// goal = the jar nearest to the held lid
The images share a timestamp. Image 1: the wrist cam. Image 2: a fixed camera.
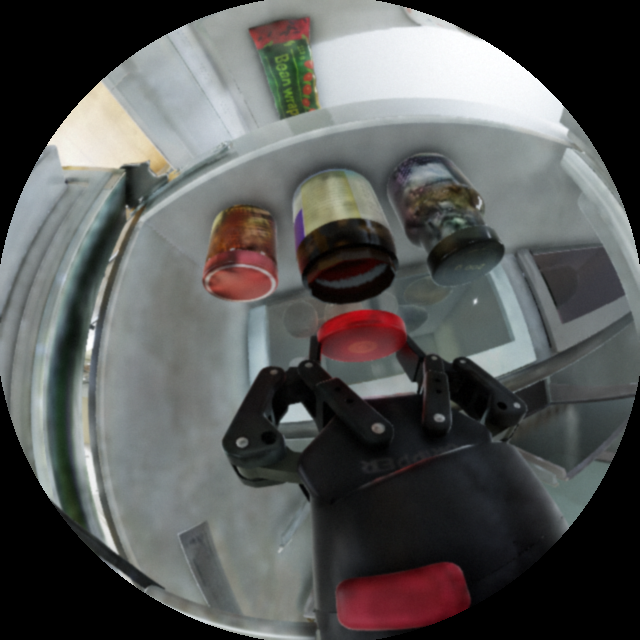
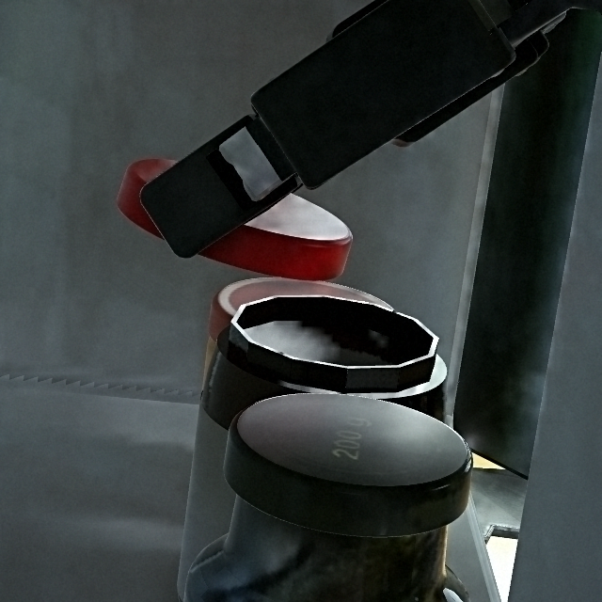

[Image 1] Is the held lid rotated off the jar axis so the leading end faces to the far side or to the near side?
Far side
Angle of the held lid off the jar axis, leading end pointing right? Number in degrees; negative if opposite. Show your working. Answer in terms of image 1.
Leading end at (361, 333)
10 mm back along its center line: (362, 346)
If it were straight, that would be at (363, 346)
The difference has a component of 0.9 px left
At about 1.41 px/mm, that's 0.9 / 1.41 = 0.6 mm
Its rear end leans asin(0.6 / 10) = 3° that way, so its leading end points right
Answer: 3
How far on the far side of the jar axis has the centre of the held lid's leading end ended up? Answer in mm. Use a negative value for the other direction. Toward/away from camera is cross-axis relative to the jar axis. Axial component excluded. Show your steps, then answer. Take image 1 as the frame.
Image 1: leading end at (361, 333), jar at (353, 285)
Image 2: leading end at (229, 236), jar at (335, 329)
Let g be the gap along the axis, d the offset away from image 1's camera, and s the offset to the right in image 1
s ≈ -0.9 mm
In image 1 it looks 35.3 mm out along the axis: 0.88 g + 0.48 d = 35.3
In image 2 it looks -31.6 mm across the axis (right is positive): -1.0 d + 0.09 s = -31.6
Solving: g = 22.9 mm, d = 31.5 mm
Answer: 31.5
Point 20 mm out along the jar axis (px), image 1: (359, 314)
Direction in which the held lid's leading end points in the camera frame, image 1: [-0.01, -0.86, 0.51]
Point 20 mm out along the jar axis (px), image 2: (344, 260)
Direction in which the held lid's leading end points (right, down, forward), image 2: [-0.30, 0.92, 0.24]
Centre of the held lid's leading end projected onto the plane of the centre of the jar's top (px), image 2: (220, 316)
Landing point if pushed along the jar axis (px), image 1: (355, 304)
